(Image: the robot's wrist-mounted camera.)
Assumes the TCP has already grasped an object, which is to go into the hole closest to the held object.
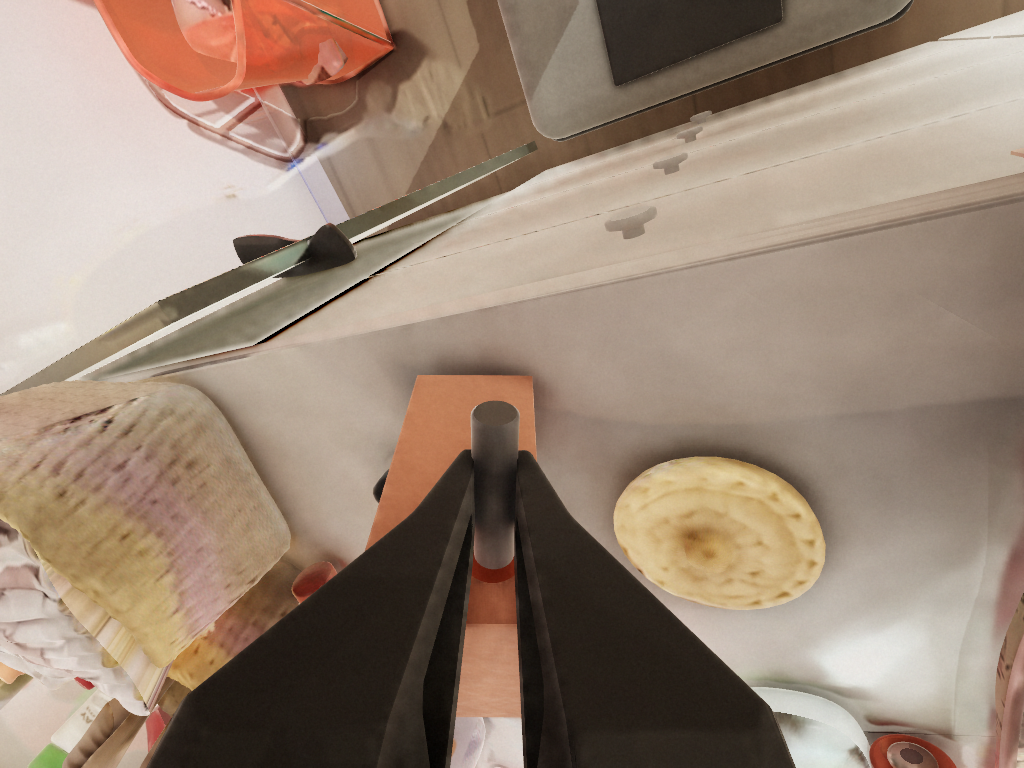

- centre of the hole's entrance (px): (493, 557)
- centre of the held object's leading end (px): (494, 556)
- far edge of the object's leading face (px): (493, 540)
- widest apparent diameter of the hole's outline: 59 px
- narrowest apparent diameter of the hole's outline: 49 px
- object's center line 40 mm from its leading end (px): (495, 430)
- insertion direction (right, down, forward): [0.00, 0.83, 0.55]
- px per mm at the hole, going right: 3.8
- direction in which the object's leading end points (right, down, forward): [-0.02, 0.85, 0.53]
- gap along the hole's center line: 3.5 mm
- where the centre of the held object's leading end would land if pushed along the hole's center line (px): (494, 565)
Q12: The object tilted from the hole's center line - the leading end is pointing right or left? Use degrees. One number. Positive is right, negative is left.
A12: -1
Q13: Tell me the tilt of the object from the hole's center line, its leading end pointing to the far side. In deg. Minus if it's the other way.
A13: -2
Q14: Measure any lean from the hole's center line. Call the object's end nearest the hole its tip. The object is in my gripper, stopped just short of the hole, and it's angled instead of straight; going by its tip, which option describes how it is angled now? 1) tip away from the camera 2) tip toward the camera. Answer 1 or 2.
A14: 2
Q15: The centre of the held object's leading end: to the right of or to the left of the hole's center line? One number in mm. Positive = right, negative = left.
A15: 0.2
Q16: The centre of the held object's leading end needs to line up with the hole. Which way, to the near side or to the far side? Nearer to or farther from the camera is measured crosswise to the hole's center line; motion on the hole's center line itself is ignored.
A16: far side
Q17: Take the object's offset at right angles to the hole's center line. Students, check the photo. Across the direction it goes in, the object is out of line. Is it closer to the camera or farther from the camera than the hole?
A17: Closer
